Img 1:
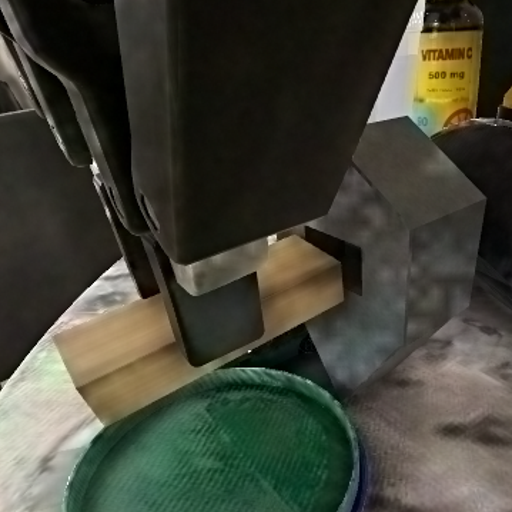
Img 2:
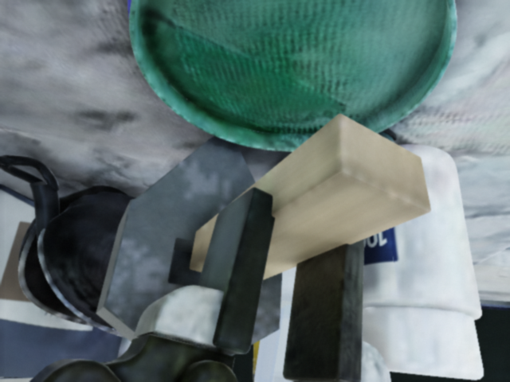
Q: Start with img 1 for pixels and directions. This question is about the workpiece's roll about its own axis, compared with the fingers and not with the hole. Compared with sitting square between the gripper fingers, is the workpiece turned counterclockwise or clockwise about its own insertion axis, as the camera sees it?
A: Counterclockwise
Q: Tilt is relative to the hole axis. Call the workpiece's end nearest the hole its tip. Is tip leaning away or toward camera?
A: toward
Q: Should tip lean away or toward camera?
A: away
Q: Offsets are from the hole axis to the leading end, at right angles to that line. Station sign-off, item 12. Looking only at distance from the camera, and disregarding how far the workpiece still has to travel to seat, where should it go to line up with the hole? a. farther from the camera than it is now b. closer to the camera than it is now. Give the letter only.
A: b
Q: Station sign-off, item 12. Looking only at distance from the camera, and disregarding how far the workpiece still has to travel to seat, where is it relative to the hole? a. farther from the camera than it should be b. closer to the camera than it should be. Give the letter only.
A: a
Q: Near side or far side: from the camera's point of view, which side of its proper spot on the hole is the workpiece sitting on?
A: Far side
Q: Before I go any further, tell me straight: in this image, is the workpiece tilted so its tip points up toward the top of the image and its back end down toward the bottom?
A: Yes
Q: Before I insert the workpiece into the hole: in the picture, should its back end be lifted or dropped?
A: Lifted
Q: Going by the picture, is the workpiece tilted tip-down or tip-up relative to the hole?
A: tip-up
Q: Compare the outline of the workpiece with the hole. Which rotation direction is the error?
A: Clockwise
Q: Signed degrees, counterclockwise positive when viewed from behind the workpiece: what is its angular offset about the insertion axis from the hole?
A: -3
